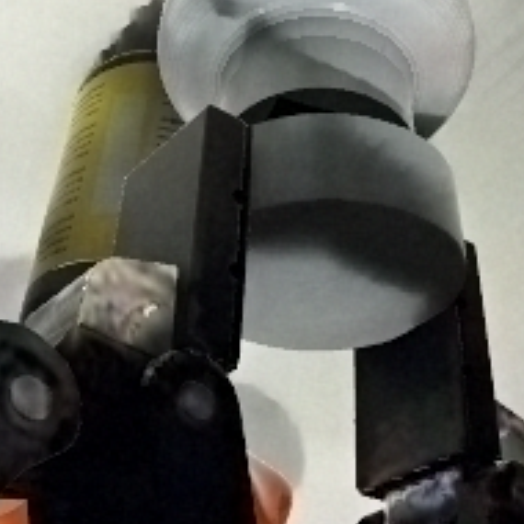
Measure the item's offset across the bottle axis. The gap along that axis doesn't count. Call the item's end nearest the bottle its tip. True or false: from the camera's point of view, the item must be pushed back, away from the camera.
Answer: True

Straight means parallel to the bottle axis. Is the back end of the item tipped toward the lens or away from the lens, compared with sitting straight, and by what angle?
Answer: Away from the lens, 3.6°

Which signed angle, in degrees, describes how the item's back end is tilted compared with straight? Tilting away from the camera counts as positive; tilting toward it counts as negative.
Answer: +3.6°
